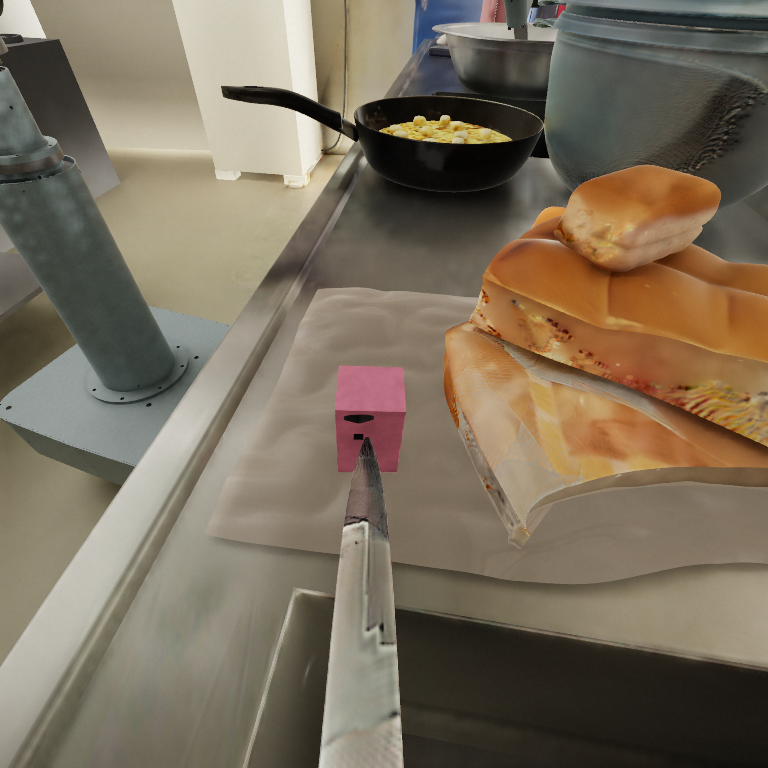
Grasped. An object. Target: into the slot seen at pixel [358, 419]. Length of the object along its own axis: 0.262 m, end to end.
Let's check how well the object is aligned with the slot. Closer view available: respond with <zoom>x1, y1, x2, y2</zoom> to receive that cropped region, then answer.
<zoom>320, 390, 420, 490</zoom>
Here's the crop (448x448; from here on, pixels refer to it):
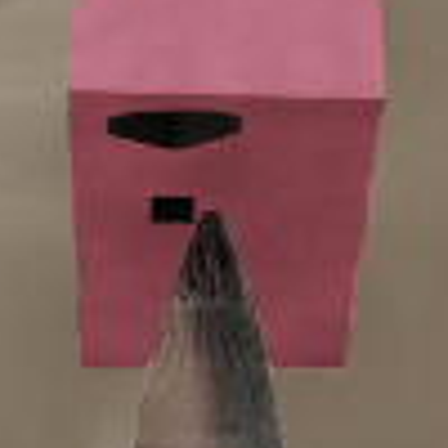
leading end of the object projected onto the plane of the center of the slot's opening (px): [213, 166]
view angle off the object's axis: 33°
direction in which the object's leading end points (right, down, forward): [-0.03, -0.43, 0.90]

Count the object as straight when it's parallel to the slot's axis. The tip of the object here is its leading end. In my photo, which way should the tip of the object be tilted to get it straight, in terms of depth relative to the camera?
Toward the camera

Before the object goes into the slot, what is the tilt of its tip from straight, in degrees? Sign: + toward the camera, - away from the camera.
-21°
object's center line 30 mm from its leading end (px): [209, 379]
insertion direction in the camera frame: [-0.01, -0.72, 0.70]
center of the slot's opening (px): [174, 130]
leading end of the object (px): [212, 216]

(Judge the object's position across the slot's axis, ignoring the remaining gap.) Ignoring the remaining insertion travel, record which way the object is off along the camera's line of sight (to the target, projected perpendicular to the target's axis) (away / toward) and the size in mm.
Away, 6.6 mm

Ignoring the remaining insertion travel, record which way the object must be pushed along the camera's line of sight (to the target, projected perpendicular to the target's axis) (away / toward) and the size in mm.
Toward, 6.6 mm
